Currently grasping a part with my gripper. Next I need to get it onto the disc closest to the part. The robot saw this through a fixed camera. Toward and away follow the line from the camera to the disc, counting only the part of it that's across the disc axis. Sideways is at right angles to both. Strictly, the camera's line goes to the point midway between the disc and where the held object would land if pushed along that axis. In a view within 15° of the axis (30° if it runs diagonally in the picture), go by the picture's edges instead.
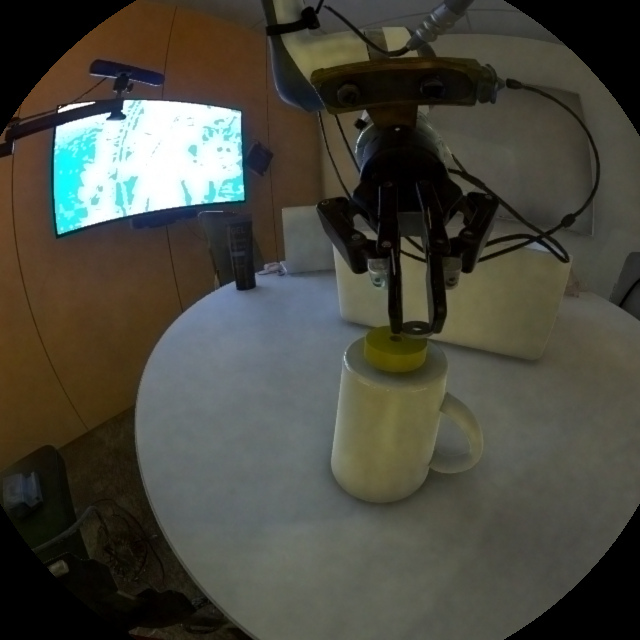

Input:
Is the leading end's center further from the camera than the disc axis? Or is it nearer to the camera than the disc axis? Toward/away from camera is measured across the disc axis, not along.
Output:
nearer
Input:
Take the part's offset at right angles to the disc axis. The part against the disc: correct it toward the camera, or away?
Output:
away
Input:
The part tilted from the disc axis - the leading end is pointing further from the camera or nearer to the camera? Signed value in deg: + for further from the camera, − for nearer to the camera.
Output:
-1
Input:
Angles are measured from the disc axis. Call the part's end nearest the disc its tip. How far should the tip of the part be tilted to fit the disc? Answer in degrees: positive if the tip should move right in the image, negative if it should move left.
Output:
-5°
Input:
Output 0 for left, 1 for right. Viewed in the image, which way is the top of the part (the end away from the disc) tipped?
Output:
0
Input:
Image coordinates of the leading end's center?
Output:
[416, 331]
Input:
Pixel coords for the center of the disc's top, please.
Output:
[396, 338]
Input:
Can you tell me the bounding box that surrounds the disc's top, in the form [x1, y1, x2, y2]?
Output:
[364, 325, 427, 355]
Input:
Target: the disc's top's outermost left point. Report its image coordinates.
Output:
[365, 335]
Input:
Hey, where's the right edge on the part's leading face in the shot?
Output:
[433, 331]
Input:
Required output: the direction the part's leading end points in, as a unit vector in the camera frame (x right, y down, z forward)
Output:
[0.12, 0.93, 0.35]
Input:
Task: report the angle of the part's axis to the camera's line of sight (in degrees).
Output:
66
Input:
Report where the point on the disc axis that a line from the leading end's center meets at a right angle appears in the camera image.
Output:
[397, 325]
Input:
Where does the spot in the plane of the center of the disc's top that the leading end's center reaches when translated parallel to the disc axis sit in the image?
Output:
[414, 344]
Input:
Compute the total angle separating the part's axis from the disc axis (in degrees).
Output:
5
